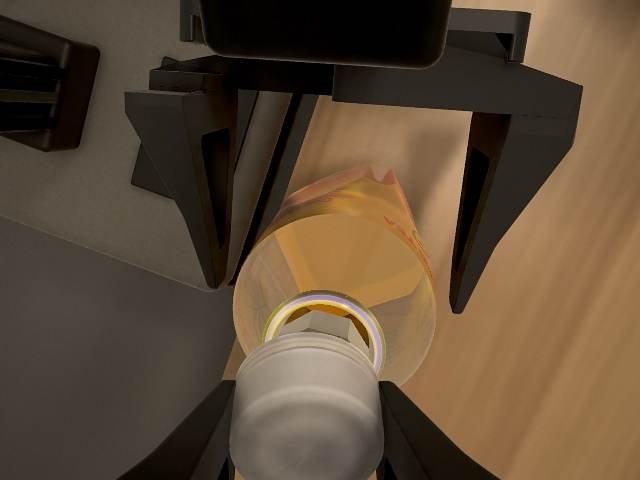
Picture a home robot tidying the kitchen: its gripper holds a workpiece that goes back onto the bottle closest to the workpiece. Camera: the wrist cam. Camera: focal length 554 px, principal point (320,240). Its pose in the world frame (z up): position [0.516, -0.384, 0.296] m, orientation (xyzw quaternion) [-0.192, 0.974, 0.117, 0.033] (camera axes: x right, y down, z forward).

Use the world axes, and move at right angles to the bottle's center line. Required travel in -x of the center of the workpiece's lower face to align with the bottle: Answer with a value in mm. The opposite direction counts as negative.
1
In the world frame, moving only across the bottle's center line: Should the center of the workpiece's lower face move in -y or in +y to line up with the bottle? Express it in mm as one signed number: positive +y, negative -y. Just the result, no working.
3
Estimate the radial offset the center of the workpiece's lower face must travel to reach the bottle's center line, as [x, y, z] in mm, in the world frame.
[-1.5, 2.8, 0.0]
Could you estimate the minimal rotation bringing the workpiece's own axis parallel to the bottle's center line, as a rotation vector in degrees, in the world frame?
[10, 12, 0]
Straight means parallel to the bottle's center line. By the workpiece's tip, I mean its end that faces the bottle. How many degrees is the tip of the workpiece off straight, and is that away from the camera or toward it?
12°, toward the camera
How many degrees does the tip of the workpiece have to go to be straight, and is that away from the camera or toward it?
12°, away from the camera
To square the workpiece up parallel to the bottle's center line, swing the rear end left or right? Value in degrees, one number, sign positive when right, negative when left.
-11
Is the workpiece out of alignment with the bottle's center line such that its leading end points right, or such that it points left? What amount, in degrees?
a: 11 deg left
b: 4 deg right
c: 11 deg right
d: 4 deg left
a
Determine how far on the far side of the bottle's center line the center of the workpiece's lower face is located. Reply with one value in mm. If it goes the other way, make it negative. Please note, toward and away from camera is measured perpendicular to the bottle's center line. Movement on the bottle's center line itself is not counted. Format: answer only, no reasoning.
-3
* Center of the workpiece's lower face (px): (306,391)
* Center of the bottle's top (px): (316,376)
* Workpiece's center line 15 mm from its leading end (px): (307,448)
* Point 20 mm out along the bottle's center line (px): (304,423)
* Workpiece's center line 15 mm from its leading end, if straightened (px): (295,431)
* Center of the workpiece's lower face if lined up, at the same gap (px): (308,405)
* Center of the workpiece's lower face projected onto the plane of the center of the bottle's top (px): (314,363)
